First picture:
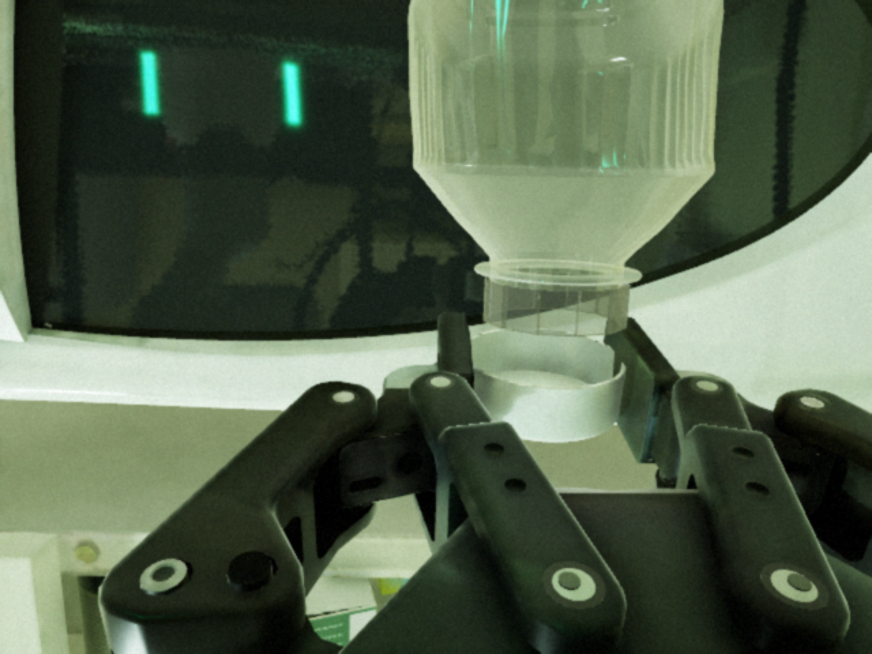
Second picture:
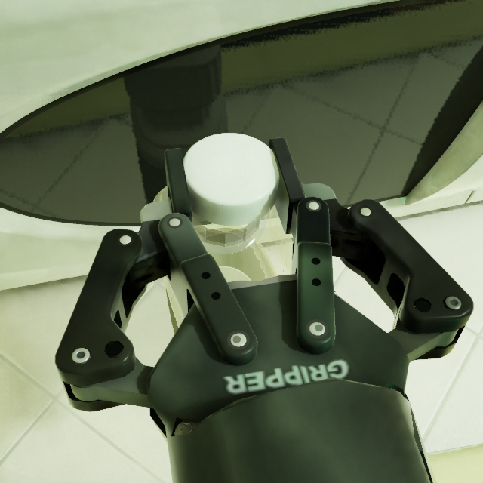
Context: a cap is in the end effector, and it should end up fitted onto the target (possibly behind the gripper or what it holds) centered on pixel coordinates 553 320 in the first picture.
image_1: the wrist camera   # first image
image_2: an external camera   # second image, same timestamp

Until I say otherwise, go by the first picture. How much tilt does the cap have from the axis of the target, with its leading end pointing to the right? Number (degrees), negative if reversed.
2
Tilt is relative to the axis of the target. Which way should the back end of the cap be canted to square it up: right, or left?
It should be canted right.
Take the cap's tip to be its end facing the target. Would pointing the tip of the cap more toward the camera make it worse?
Yes
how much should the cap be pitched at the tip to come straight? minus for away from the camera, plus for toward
-7°
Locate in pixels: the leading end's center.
(542, 354)
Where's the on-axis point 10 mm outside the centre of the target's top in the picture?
(550, 360)
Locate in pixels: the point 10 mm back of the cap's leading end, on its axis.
(538, 391)
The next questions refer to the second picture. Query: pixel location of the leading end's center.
(230, 188)
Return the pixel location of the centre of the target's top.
(224, 200)
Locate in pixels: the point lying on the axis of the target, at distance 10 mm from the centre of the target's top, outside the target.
(225, 187)
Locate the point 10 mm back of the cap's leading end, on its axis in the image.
(230, 172)
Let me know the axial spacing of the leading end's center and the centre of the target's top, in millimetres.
8.6 mm
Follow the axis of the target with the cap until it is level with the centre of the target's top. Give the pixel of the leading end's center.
(229, 199)
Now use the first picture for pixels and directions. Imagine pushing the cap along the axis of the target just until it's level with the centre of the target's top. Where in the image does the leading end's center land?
(544, 320)
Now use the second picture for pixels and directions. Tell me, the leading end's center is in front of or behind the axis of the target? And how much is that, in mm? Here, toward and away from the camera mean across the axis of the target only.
behind, 0.5 mm
